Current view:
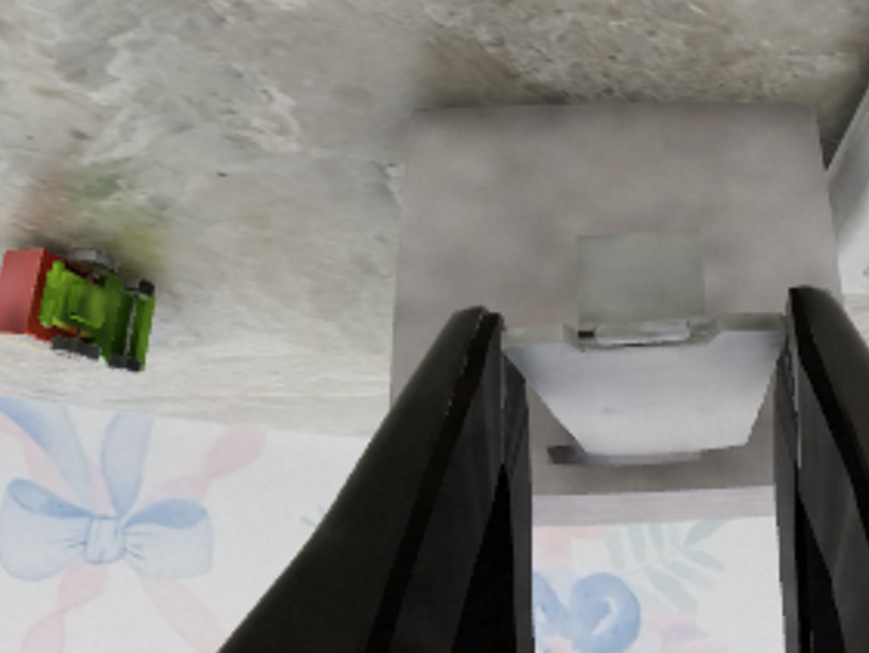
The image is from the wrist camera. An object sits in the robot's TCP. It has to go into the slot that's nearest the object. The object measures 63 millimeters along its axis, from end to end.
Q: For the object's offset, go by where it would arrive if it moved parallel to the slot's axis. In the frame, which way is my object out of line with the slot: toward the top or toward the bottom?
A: bottom
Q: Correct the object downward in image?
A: No
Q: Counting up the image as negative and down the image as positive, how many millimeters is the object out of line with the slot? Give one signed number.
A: +0.9 mm
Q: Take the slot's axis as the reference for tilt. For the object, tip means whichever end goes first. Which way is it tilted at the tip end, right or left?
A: right
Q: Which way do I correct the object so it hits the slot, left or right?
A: left
